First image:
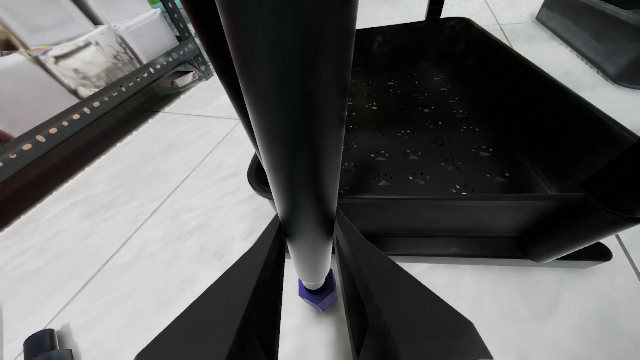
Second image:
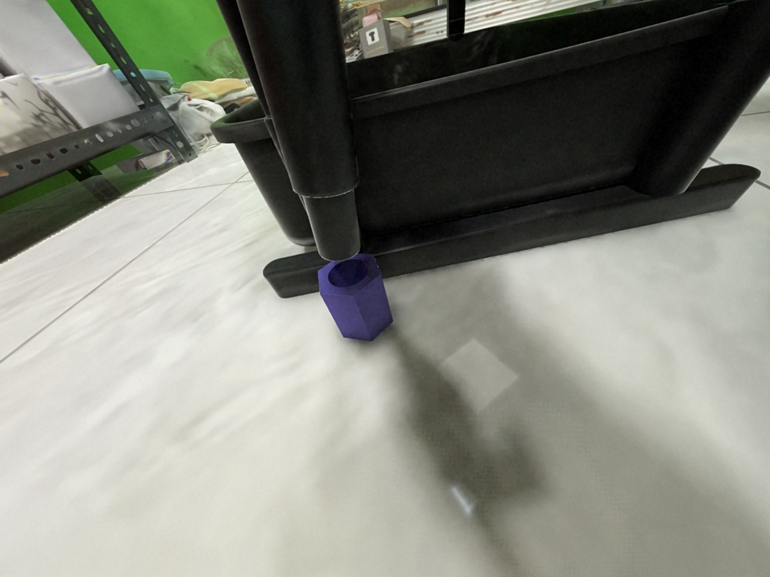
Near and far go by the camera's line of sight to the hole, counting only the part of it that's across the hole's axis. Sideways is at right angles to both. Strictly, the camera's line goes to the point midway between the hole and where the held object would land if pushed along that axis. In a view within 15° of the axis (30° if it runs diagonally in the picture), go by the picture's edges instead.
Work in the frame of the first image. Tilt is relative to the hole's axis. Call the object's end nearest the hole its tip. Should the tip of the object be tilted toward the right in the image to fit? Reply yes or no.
yes

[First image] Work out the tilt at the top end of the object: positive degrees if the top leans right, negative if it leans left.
+7°

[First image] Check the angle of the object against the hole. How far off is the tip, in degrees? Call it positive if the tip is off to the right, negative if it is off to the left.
-7°
